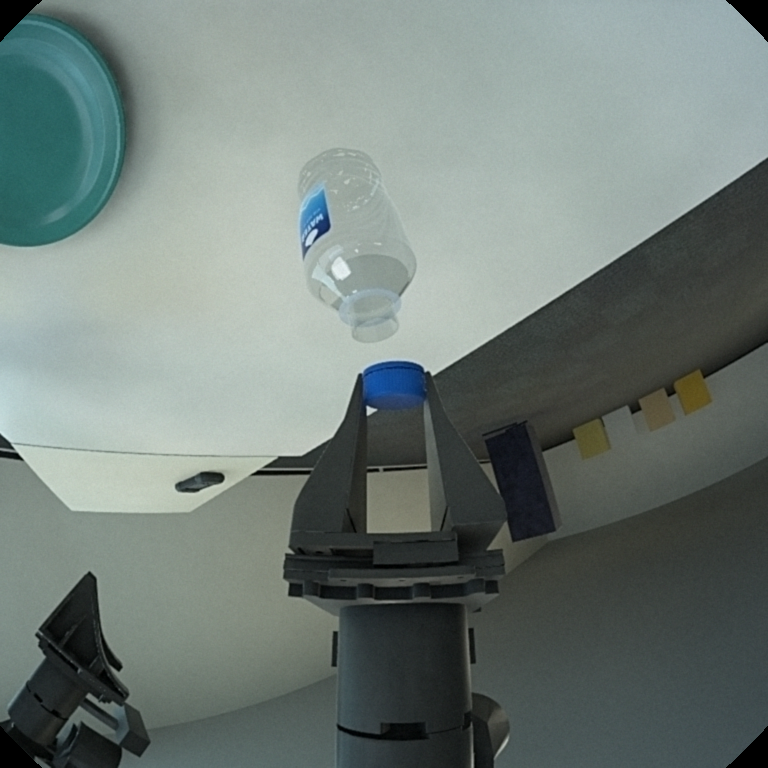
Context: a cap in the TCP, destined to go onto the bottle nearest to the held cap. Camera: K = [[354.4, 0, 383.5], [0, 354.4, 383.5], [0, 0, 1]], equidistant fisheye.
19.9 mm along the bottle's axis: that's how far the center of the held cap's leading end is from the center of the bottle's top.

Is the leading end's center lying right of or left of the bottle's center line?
right
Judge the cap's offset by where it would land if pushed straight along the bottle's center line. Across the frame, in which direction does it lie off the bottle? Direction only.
right
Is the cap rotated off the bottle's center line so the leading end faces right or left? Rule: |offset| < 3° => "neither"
right
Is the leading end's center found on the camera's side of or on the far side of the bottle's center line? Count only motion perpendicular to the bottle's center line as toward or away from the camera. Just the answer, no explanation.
far side
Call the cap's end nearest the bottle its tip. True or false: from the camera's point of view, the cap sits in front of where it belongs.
False
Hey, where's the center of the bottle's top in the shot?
(375, 330)
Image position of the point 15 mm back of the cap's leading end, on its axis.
(395, 402)
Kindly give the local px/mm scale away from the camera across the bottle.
1.1
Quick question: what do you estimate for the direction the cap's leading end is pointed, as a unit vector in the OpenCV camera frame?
[-0.05, -0.94, 0.33]
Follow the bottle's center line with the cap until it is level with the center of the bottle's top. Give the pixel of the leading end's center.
(384, 337)
